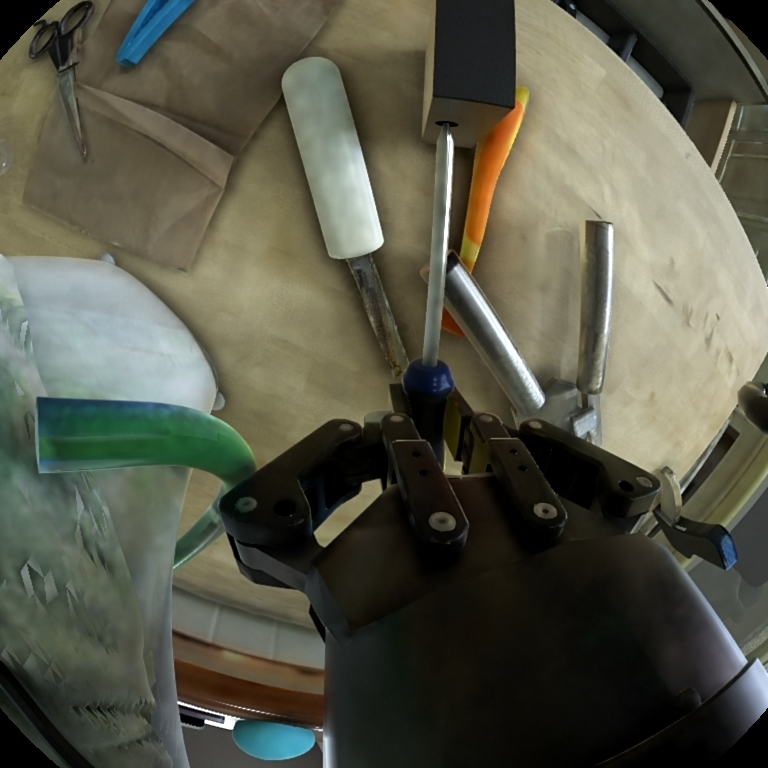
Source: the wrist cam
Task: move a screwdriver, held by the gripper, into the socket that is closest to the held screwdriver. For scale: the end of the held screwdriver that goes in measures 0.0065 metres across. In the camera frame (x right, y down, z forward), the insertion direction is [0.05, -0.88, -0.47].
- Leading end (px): [446, 123]
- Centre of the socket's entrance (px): [446, 124]
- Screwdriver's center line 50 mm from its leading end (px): [440, 247]
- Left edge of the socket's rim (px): [435, 123]
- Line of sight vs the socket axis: 74°
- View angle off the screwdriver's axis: 75°
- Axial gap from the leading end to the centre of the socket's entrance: 0.003 m
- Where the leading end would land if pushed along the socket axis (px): [446, 117]
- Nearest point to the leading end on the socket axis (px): [446, 129]
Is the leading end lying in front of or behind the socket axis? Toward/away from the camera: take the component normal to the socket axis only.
In front
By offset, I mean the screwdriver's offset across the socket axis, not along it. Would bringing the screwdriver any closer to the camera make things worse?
Yes
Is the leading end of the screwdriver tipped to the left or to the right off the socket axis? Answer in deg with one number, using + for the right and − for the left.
-1
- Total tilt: 1°
